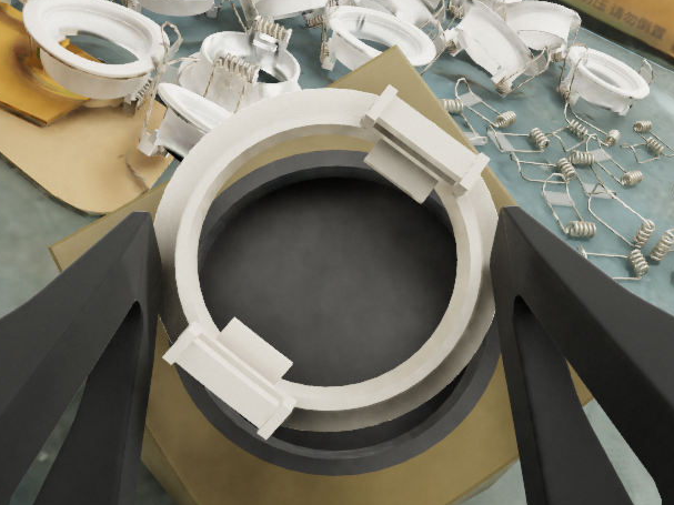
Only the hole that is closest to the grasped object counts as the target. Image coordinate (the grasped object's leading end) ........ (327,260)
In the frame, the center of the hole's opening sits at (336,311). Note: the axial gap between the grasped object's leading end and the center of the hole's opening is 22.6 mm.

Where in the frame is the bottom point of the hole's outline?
(336,459)
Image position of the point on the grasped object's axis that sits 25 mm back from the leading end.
(329,263)
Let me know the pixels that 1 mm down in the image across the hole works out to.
4.8
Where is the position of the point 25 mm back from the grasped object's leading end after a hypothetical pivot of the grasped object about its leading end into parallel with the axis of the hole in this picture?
(325,242)
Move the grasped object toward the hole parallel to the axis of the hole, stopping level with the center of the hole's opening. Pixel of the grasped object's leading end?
(327,271)
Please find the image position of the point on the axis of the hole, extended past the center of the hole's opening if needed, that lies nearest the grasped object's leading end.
(337,308)
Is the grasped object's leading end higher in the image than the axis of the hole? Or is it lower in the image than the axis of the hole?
higher
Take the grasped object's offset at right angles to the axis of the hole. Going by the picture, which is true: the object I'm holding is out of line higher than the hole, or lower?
higher
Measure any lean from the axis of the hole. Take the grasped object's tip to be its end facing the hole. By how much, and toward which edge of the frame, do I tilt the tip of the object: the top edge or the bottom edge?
7° toward the bottom edge
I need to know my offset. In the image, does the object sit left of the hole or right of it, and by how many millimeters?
Left of it, 2 mm
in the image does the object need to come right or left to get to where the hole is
right
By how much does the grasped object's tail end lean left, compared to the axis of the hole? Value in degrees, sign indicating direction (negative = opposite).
-1
